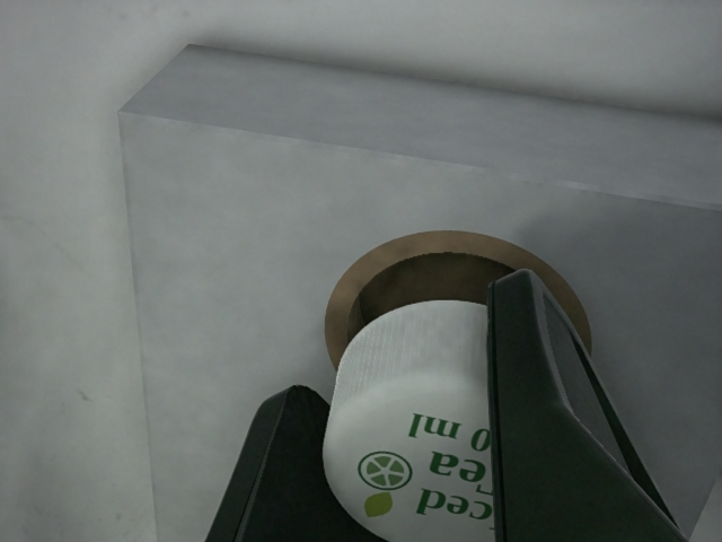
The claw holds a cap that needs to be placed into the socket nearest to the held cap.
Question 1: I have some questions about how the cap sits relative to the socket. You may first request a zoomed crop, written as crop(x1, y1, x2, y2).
crop(320, 170, 690, 540)
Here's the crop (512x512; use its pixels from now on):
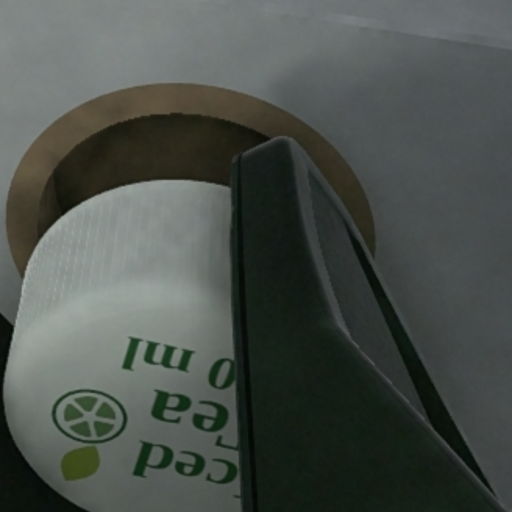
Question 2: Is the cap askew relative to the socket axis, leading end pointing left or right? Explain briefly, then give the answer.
Leading end at (179, 308)
10 mm back along its center line: (174, 382)
If it were straight, that would be at (167, 382)
The difference has a component of 6.8 px right
At about 11.21 px/mm, that's 6.8 / 11.21 = 0.6 mm
Its rear end leans asin(0.6 / 10) = 3° that way, so its leading end points left
Answer: Left
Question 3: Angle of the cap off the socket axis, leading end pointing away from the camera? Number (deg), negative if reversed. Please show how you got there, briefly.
If it were straight, the cap would be seen about 42° from end-on
It's seen about 41° from end-on
Its rear end leans 42 - 41 = 1° towards the camera, so its leading end points away from the camera
Answer: 1
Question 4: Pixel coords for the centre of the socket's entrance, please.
(185, 242)
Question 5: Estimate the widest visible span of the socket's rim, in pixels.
305 px
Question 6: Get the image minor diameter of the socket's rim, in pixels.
238 px
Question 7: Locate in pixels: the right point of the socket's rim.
(338, 267)
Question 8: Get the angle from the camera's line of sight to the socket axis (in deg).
39°
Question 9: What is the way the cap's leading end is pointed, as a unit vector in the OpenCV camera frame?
[0.13, -0.54, 0.83]
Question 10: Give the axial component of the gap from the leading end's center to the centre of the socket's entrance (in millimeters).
10.4 mm
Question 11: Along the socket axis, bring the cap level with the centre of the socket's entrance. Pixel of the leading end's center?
(189, 242)
